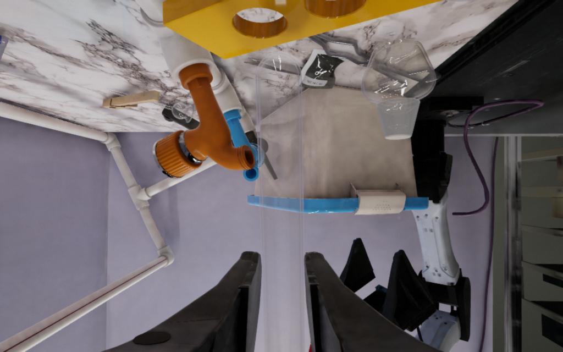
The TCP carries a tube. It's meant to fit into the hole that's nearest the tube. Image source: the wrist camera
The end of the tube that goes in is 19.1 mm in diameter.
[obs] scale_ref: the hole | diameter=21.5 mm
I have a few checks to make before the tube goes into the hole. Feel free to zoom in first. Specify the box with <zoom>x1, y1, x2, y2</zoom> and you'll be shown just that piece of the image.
<zoom>150, 0, 430, 280</zoom>
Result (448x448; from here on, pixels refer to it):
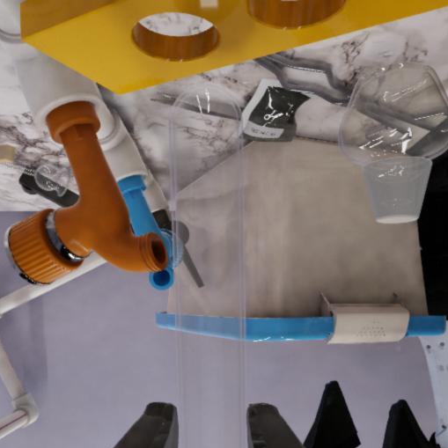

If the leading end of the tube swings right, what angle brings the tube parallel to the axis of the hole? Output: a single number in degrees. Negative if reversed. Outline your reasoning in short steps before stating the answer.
Leading end at (205, 85)
50 mm back along its center line: (209, 275)
If it were straight, that would be at (204, 276)
The difference has a component of 5.9 px right
At about 3.76 px/mm, that's 5.9 / 3.76 = 1.6 mm
Its tail end leans asin(1.6 / 50) = 2° that way, so its leading end points left
=> 2

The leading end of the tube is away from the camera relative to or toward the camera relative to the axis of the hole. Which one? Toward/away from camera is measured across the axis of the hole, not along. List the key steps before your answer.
Leading end at (205, 85), hole at (175, 39)
Gap along the axis ≈ 9.6 mm
Pushed straight in, it lands at (205, 49)
Its miss has a component of 9.6 px away from the camera
Scale that way ≈ 2.05 px/mm
Offset = 9.6 / 2.05 = 4.7 mm
=> Away

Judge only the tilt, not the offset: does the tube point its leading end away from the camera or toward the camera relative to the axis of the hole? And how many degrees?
Toward, 11°

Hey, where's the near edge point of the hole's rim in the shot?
(174, 13)

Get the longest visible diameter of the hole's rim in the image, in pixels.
87 px

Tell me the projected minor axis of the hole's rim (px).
47 px

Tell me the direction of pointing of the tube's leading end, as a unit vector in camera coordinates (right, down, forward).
[-0.02, -0.99, -0.14]

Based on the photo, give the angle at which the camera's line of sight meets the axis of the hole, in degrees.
61°

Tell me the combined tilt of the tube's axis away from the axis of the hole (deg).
11°
